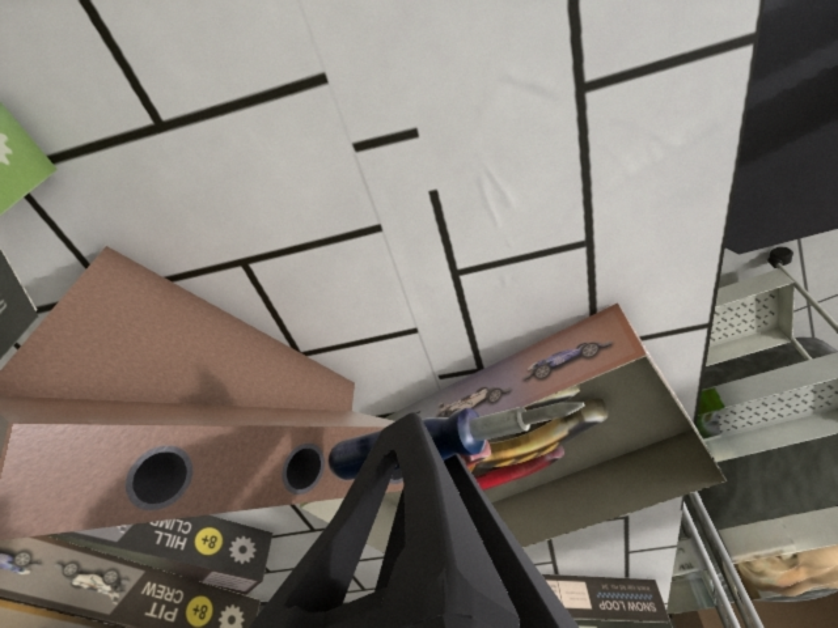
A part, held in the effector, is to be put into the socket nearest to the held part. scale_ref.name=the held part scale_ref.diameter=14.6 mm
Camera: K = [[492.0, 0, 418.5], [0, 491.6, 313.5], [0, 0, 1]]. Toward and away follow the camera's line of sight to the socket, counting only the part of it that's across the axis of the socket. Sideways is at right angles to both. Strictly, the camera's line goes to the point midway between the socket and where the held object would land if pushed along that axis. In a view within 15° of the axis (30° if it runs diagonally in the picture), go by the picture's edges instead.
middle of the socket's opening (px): (304, 468)
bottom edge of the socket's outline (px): (295, 489)
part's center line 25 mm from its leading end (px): (382, 451)
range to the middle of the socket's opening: 20.9 cm
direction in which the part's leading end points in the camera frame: [-0.73, 0.33, 0.60]
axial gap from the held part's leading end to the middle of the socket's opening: 15.6 mm
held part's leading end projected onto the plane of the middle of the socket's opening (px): (313, 453)
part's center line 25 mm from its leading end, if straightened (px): (383, 478)
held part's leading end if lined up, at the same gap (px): (328, 478)
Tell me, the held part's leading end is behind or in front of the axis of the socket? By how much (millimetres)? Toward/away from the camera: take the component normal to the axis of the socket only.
behind, 1.3 mm
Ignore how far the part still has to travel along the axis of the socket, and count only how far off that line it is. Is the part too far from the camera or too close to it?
Too far from the camera, by 1.3 mm.
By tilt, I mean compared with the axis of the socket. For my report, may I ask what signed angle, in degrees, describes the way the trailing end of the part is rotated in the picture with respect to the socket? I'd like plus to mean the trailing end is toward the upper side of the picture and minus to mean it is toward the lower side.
+19°
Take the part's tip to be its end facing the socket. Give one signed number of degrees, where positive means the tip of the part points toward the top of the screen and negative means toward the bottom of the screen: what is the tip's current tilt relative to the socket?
-19
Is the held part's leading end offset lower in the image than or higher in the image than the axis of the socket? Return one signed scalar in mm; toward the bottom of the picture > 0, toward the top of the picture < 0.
-6.4
